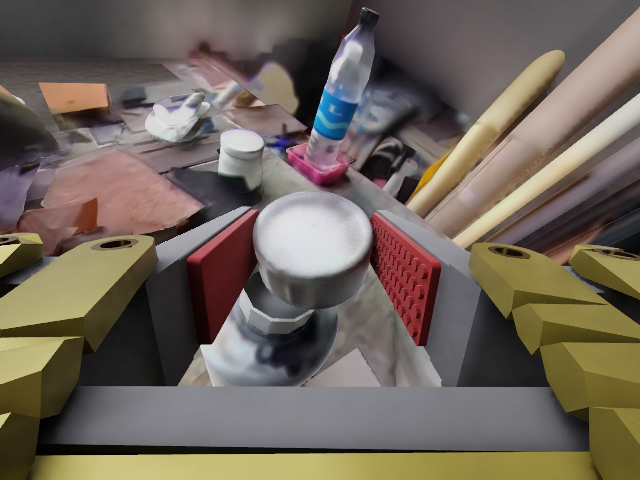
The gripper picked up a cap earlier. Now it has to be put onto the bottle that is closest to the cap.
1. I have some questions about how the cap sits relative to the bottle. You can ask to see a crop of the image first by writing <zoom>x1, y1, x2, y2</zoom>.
<zoom>210, 180, 410, 380</zoom>
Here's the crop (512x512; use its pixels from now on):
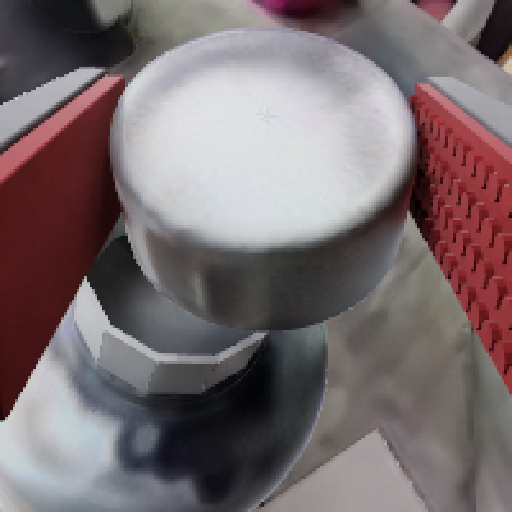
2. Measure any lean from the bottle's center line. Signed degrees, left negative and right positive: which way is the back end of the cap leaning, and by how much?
-15°
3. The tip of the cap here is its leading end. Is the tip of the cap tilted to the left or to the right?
The tip is tilted to the right.
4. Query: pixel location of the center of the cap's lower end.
(266, 205)
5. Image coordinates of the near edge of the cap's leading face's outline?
(220, 328)
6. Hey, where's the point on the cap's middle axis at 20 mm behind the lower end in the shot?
(268, 127)
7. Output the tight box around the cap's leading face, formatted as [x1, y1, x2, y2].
[127, 108, 402, 334]
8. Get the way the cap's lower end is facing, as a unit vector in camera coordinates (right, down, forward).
[-0.03, 0.65, 0.76]
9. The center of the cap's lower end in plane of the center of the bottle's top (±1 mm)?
No
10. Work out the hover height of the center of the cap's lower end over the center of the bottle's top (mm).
23.6 mm
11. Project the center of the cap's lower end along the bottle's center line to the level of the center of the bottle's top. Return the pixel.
(234, 270)
